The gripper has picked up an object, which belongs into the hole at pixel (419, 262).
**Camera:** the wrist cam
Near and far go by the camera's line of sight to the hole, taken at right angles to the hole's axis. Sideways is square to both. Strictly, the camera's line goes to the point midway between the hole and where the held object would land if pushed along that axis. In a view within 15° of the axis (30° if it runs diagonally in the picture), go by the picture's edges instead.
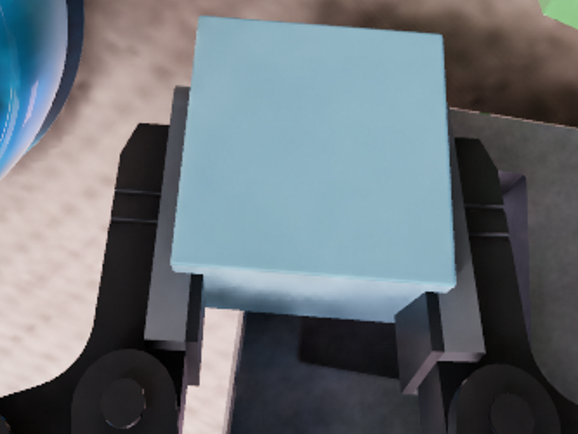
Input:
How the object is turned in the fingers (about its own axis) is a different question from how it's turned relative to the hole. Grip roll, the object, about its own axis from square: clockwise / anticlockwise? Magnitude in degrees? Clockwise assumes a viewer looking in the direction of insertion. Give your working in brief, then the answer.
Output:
Across its leading end, its midline runs from (194, 197) to (401, 213)
Square in the fingers, that would run from (193, 200) to (401, 210)
So it's rolled about 2° clockwise
Answer: 2° clockwise
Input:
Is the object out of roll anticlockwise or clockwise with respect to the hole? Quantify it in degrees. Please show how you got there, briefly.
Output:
Across its leading end, its midline runs from (194, 197) to (401, 213)
Matched to the hole, that would run from (195, 188) to (401, 222)
So it's rolled about 5° anticlockwise
Answer: 5° anticlockwise
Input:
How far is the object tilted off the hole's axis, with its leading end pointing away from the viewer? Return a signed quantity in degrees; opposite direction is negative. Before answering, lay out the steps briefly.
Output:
If it were straight, the object would be seen about 17° from end-on
It's seen about 14° from end-on
Its back end leans 17 - 14 = 3° toward the viewer, so its leading end points away from the viewer
Answer: 3
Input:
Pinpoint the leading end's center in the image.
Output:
(297, 205)
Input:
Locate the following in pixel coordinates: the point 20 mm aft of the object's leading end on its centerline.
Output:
(309, 173)
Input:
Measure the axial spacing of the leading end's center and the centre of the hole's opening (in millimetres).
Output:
3.6
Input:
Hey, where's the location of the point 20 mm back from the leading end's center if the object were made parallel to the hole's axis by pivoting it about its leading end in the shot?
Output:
(310, 167)
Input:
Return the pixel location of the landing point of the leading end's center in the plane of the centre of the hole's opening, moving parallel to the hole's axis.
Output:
(295, 211)
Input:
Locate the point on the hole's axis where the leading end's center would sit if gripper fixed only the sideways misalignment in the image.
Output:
(423, 257)
